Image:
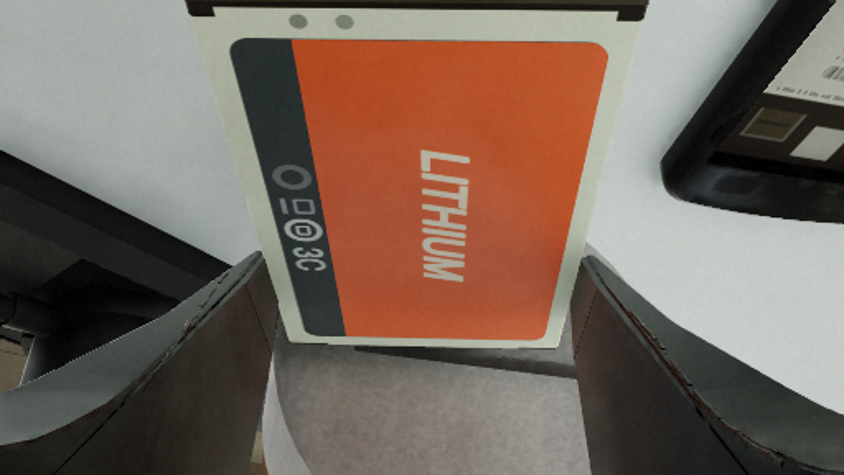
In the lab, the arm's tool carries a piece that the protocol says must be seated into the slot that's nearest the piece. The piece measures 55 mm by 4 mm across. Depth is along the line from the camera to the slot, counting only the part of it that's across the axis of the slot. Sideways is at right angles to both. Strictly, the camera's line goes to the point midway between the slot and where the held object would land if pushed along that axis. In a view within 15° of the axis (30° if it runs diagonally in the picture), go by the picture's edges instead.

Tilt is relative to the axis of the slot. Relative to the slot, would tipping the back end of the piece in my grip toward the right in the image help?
Yes
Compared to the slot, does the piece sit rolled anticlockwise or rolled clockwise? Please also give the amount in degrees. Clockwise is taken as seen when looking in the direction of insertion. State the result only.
0°
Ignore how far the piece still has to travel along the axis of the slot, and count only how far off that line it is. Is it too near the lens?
Yes
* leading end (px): (423, 337)
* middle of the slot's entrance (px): (481, 357)
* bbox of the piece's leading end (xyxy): [292, 326, 555, 349]
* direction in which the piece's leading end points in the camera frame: [0.01, 0.57, 0.82]
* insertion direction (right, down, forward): [-0.21, 0.54, 0.82]
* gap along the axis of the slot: 7.3 mm
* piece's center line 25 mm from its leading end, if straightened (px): (453, 276)
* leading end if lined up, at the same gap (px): (491, 342)
